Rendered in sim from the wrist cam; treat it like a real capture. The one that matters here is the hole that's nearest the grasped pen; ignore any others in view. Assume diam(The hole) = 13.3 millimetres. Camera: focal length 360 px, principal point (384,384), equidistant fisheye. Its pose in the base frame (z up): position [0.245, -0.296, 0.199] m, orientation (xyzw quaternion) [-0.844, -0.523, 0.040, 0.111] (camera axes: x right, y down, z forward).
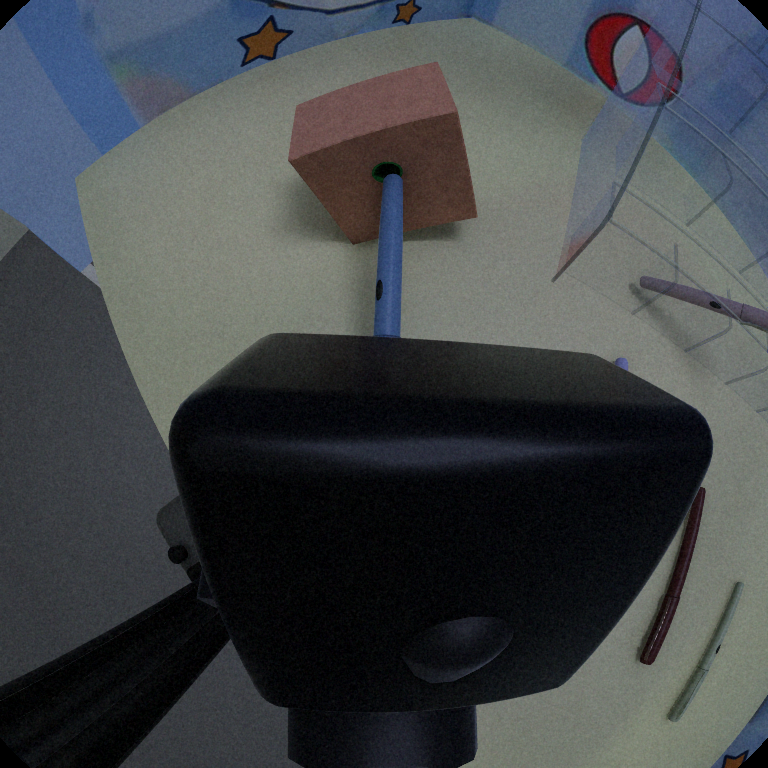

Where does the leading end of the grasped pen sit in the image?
(393,177)
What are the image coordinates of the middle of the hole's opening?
(387,172)
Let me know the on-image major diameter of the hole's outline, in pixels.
26
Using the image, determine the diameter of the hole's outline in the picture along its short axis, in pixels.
18
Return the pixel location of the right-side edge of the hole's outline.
(400,171)
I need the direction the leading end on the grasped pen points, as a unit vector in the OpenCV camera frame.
[0.04, -1.00, 0.04]
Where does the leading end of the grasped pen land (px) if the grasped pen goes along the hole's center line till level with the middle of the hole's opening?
(392,174)
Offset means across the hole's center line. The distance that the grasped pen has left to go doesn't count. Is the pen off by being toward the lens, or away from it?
Away from the lens, 2 mm.
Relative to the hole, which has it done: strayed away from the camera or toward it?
away
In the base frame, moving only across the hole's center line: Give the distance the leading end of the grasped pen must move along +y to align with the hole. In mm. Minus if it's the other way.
-3
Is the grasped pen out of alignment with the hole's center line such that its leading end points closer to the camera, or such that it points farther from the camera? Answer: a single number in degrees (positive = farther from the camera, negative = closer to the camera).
-10
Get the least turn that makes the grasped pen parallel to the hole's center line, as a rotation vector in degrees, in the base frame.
[-4, -10, 6]
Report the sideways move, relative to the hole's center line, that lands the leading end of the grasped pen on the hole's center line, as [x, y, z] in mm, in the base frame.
[-1.1, -2.7, 1.7]
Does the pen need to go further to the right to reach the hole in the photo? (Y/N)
N
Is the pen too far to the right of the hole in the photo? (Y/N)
Y
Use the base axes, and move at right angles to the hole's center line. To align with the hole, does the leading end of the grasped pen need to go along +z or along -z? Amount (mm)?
2 mm +z
